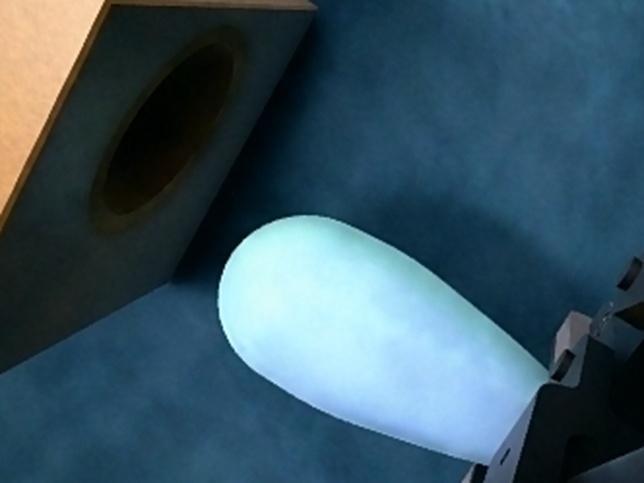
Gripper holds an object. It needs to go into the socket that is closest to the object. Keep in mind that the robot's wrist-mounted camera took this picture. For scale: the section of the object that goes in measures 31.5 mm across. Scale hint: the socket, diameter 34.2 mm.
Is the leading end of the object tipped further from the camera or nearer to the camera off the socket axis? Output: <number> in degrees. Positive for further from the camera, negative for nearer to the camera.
-6.6

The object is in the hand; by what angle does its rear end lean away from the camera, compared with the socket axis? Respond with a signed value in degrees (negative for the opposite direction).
+6.6

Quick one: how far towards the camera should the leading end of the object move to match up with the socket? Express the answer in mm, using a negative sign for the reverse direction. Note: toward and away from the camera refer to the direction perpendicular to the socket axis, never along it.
+10.1

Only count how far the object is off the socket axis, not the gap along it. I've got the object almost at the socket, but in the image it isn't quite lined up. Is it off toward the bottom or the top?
bottom

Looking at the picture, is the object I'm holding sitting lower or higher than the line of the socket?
lower

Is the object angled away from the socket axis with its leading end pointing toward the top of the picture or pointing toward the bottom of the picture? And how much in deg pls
down, 3.9°

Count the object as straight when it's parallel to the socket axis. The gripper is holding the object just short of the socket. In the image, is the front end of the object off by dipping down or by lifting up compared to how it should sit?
down
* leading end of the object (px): (230, 258)
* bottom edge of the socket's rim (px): (111, 214)
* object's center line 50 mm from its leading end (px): (475, 392)
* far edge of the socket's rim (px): (196, 150)
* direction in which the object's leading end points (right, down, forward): [-0.86, -0.49, -0.12]
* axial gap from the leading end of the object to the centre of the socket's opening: 18.2 mm
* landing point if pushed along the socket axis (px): (144, 202)
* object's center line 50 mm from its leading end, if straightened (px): (468, 411)
